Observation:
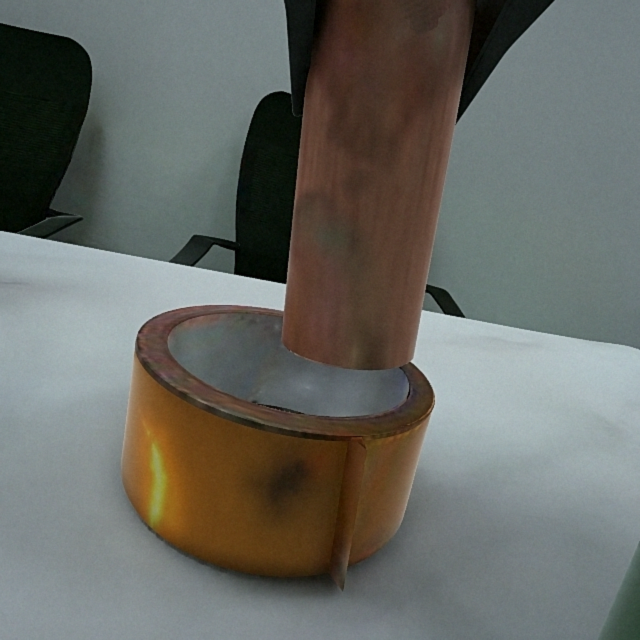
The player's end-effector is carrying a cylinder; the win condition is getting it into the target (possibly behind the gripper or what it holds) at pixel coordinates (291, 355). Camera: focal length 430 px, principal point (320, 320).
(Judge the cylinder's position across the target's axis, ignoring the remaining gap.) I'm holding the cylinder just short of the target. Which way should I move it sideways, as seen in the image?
Left.
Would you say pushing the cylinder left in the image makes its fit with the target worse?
No
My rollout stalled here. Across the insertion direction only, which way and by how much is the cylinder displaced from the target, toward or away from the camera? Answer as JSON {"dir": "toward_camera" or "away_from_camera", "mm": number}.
{"dir": "away_from_camera", "mm": 4.6}
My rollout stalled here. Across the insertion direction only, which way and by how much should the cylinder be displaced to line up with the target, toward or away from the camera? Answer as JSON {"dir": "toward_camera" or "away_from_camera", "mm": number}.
{"dir": "toward_camera", "mm": 4.6}
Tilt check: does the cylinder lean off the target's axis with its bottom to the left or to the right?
Right
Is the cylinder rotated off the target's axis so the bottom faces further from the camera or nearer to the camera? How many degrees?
1° nearer
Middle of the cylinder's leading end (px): (347, 346)
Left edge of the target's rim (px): (174, 327)
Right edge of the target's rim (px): (410, 383)
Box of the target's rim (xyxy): [167, 314, 410, 419]
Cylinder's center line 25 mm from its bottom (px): (356, 270)
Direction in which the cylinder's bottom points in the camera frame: [-0.10, 0.96, 0.24]
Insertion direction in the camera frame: [-0.22, 0.94, 0.27]
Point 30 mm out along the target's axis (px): (311, 264)
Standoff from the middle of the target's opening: 5.6 mm
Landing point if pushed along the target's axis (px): (343, 362)
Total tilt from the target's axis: 7°
